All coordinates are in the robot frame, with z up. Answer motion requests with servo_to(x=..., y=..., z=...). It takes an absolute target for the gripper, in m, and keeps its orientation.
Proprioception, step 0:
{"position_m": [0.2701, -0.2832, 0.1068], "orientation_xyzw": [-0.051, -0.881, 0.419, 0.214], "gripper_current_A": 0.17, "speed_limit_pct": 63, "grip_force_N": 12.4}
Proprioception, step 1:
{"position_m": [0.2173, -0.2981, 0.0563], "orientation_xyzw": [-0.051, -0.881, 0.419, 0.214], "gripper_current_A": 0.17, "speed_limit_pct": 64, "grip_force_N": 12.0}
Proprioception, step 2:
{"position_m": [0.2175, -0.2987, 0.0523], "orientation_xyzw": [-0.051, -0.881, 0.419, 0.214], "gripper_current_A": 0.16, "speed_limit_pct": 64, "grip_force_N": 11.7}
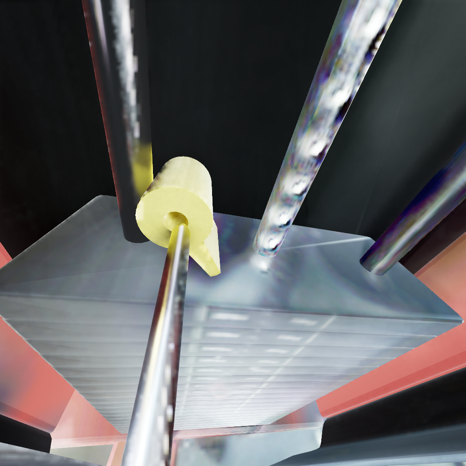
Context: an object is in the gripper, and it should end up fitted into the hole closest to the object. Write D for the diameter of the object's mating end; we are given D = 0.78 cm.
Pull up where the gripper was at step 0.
[0.2701, -0.2832, 0.1068]

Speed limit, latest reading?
64%
